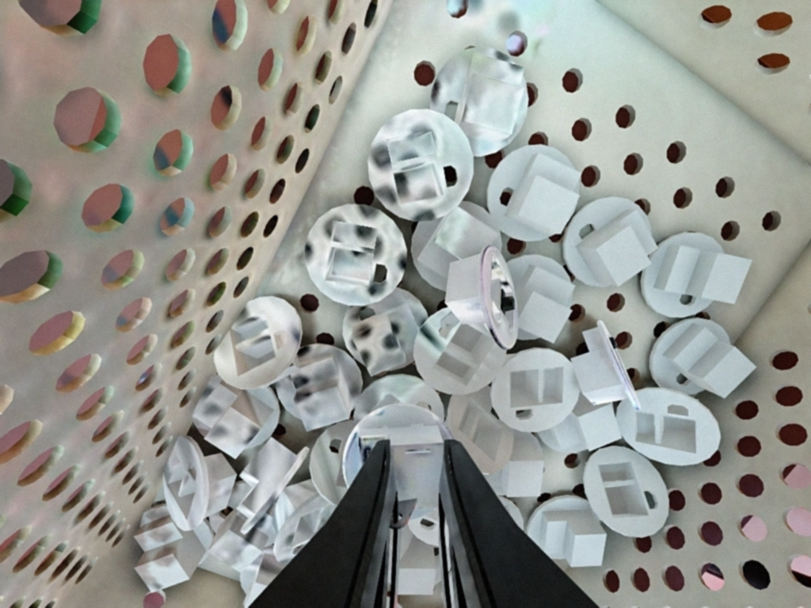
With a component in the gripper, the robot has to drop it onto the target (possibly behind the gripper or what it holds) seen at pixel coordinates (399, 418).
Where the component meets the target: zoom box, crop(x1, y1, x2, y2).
crop(270, 290, 560, 580)
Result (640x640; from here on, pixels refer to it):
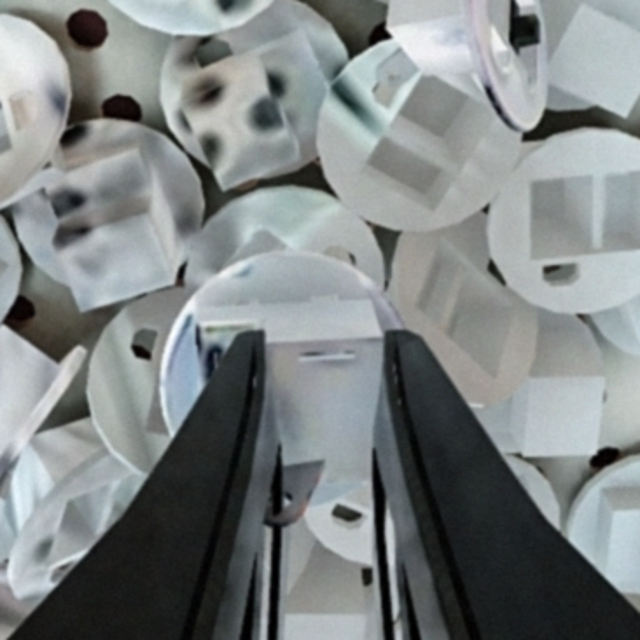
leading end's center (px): (288, 373)
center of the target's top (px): (285, 282)
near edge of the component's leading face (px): (278, 249)
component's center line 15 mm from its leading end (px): (293, 426)
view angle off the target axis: 31°
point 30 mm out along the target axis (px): (295, 405)
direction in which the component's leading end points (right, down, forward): [-0.05, 0.03, 1.00]
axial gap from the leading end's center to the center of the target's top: 2.62 cm
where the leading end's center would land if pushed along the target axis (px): (281, 272)

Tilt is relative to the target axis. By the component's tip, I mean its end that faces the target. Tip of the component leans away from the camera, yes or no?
Yes

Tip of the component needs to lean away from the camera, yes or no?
No

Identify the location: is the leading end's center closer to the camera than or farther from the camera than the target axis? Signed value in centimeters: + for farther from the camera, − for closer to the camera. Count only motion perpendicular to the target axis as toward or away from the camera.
-0.21

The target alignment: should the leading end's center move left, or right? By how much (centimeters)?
0.06 cm right
